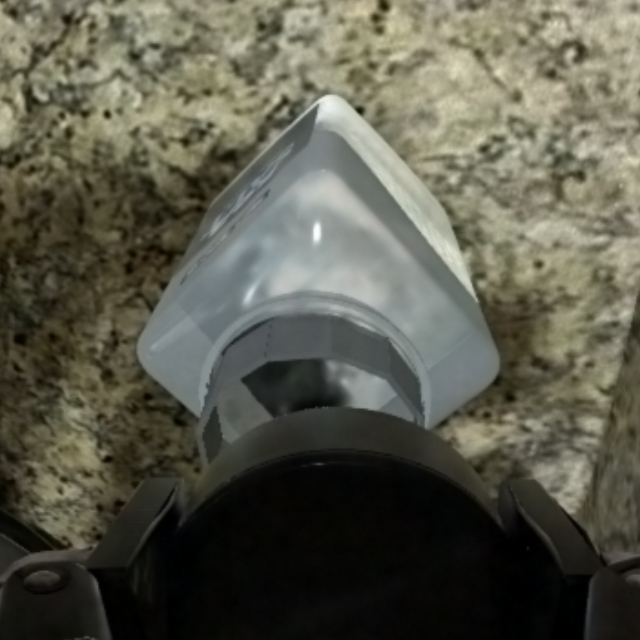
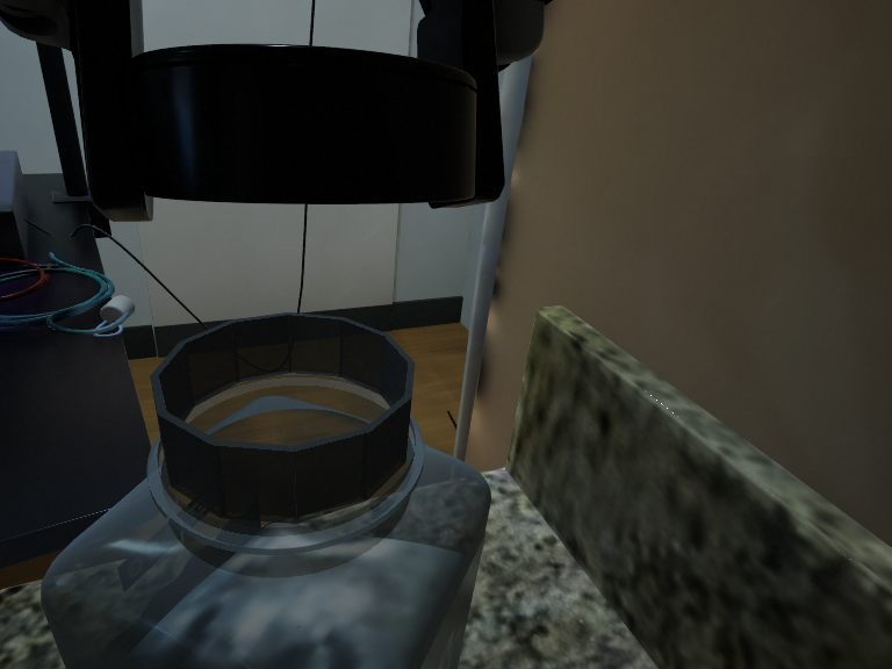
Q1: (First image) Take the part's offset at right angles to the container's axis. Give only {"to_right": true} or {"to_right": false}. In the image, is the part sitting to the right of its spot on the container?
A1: {"to_right": true}

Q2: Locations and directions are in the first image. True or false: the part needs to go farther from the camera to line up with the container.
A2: True

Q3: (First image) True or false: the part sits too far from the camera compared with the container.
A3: False

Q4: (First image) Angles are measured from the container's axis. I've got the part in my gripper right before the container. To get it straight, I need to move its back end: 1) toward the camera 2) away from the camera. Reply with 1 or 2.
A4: 2
